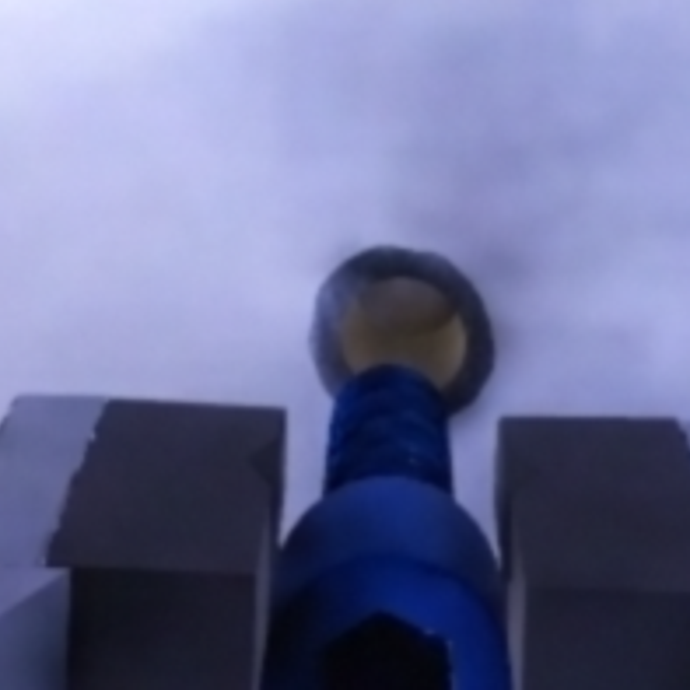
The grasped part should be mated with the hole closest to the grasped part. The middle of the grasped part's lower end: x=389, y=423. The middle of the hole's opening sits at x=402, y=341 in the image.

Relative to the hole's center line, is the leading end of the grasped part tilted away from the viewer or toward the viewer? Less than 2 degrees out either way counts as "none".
Away

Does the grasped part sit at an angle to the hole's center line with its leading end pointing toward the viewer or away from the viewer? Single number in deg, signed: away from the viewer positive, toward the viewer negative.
5

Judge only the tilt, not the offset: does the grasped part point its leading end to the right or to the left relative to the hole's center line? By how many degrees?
Left, 3 degrees

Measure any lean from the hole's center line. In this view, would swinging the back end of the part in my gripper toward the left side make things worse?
No

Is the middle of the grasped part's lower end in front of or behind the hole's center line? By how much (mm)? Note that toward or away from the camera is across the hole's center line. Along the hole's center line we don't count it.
Behind, 4.0 mm
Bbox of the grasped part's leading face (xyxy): [329, 359, 449, 488]
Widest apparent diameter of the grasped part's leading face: 128 px
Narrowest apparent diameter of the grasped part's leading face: 118 px
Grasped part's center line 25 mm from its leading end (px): x=386, y=654
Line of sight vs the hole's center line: 26 degrees
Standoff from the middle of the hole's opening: 3.0 mm
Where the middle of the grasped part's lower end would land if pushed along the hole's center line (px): x=392, y=399
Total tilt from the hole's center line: 6 degrees
